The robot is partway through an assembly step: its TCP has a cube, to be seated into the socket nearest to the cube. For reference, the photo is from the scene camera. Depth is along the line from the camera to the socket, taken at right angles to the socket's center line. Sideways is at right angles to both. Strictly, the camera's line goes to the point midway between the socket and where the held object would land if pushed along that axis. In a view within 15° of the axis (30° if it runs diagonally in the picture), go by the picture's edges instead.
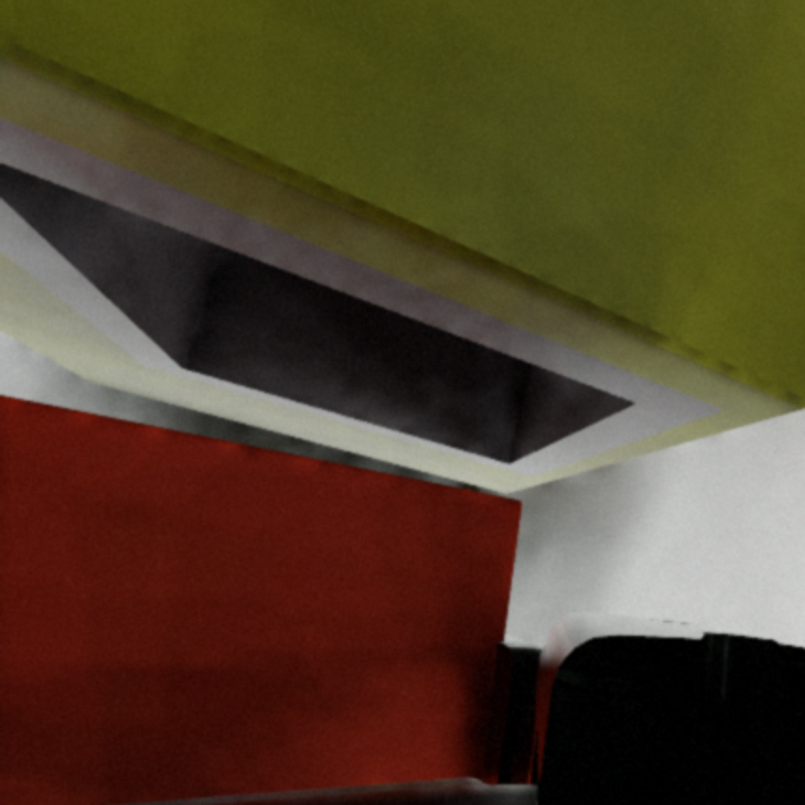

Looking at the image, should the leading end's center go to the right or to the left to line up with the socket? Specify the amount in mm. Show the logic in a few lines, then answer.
Leading end at (289, 490), socket at (365, 382)
Gap along the axis ≈ 16.0 mm
Pushed straight in, it lands at (317, 387)
Its miss has a component of 45.5 px to the left
Scale that way ≈ 8.04 px/mm
Offset = 45.5 / 8.04 = 5.7 mm
Answer: 5.7 mm right
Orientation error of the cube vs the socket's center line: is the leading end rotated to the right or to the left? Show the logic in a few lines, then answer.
Leading end at (289, 490)
30 mm back along its center line: (246, 701)
If it were straight, that would be at (233, 696)
The difference has a component of 15.1 px to the right
At about 8.42 px/mm, that's 15.1 / 8.42 = 1.8 mm
Its back end leans asin(1.8 / 30) = 3° that way, so its leading end points to the left
Answer: left
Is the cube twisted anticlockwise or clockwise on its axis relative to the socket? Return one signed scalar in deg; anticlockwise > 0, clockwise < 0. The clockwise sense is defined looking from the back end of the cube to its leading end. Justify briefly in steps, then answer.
Across its leading end, its midline runs from (41, 447) to (471, 522)
Matched to the socket, that would run from (45, 449) to (472, 522)
So it's rolled about 2° clockwise
Answer: -2
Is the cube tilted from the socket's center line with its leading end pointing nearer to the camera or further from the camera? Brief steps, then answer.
If it were straight, the cube would be seen about 87° from end-on
It's seen about 82° from end-on
Its back end leans 87 - 82 = 5° nearer to the camera, so its leading end points further from the camera
Answer: further
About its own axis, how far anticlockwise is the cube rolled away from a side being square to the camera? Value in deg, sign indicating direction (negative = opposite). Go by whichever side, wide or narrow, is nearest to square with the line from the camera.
4
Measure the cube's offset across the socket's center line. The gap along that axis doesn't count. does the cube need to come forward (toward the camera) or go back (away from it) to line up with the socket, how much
forward, 12.3 mm
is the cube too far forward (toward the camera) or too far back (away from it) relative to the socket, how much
too far back, 12.3 mm
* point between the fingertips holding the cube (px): (258, 673)
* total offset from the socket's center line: 13.5 mm
